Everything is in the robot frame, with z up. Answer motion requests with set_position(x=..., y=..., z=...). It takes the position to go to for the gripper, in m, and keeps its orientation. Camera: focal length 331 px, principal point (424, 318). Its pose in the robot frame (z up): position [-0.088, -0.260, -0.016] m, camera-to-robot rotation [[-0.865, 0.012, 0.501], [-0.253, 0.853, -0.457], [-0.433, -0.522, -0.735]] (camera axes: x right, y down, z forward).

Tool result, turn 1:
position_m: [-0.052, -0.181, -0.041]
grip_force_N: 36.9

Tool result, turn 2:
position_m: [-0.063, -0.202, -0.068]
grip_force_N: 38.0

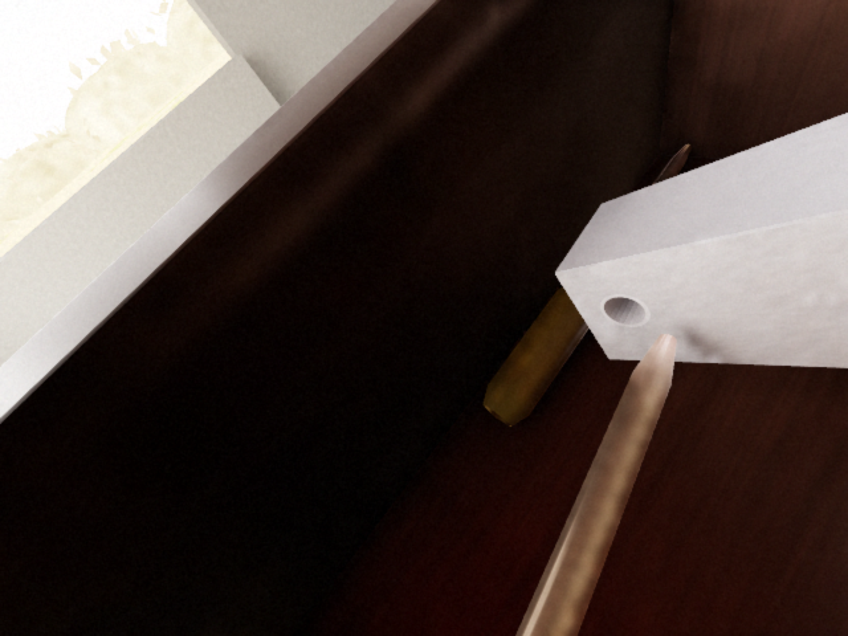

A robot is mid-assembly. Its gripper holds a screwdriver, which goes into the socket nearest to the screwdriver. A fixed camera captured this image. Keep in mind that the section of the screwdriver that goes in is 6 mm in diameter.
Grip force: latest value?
38.0 N

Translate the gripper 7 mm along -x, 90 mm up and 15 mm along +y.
set_position(x=-0.070, y=-0.187, z=0.022)

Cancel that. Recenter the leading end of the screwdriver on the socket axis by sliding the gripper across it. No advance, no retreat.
set_position(x=-0.055, y=-0.205, z=-0.068)
